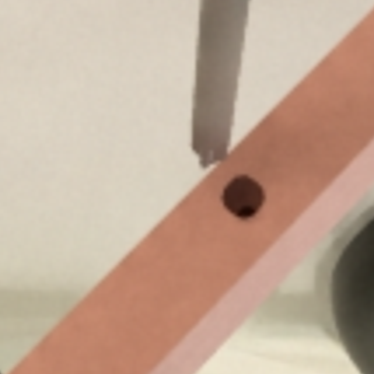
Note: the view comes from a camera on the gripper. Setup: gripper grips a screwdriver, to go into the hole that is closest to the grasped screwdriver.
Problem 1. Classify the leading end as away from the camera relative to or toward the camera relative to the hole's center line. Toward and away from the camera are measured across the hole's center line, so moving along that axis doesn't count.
away
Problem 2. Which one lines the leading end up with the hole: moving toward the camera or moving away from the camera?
toward
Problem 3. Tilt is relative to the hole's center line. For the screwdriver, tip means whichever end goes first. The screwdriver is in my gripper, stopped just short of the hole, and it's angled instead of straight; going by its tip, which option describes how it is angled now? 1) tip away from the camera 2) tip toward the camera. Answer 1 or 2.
1
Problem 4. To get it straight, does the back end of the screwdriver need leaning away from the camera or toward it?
Away from the camera
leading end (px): (207, 161)
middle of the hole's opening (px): (243, 197)
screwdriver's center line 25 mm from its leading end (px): (214, 105)
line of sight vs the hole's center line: 18°
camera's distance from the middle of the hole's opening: 24.3 cm
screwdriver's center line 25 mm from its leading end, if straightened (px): (195, 100)
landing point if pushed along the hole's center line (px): (210, 175)
